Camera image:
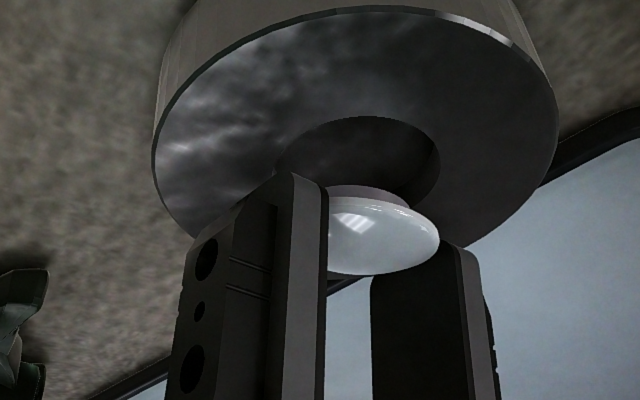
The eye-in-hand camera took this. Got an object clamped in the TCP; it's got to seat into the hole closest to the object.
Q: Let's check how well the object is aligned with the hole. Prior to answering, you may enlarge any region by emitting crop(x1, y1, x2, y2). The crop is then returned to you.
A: crop(200, 50, 500, 350)
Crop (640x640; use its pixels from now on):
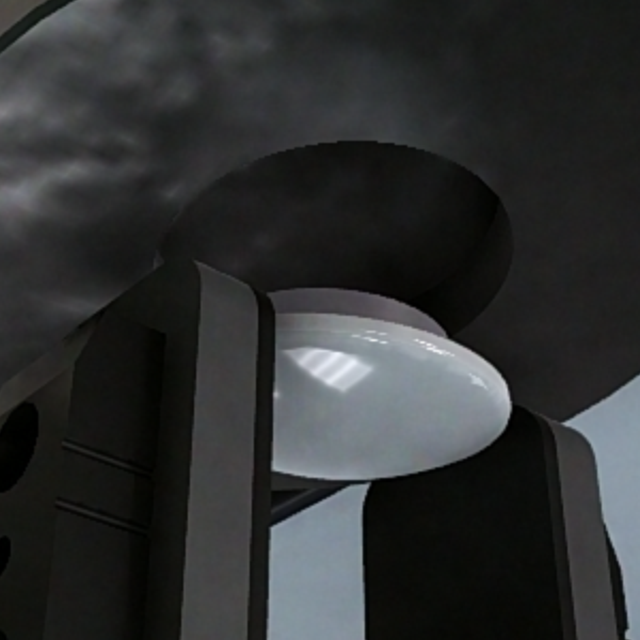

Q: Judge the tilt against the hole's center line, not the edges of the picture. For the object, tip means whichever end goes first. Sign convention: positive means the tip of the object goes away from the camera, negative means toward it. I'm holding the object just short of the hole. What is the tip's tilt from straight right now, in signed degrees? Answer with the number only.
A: -11.0

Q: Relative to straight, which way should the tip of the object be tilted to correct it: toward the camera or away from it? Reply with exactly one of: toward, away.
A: away

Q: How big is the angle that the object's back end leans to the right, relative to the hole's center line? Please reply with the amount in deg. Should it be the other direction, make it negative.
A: -11.3

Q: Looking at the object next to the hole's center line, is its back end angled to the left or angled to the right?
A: Left

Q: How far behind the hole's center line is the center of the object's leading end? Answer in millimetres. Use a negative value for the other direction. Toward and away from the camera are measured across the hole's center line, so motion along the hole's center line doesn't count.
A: 3

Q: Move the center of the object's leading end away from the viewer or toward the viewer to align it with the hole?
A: Toward
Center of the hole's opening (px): [333, 270]
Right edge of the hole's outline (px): [513, 245]
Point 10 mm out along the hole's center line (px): [347, 366]
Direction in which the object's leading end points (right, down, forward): [0.10, -0.90, 0.43]
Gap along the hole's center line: 5 mm
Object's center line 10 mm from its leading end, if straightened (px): [347, 440]
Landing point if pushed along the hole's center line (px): [327, 297]
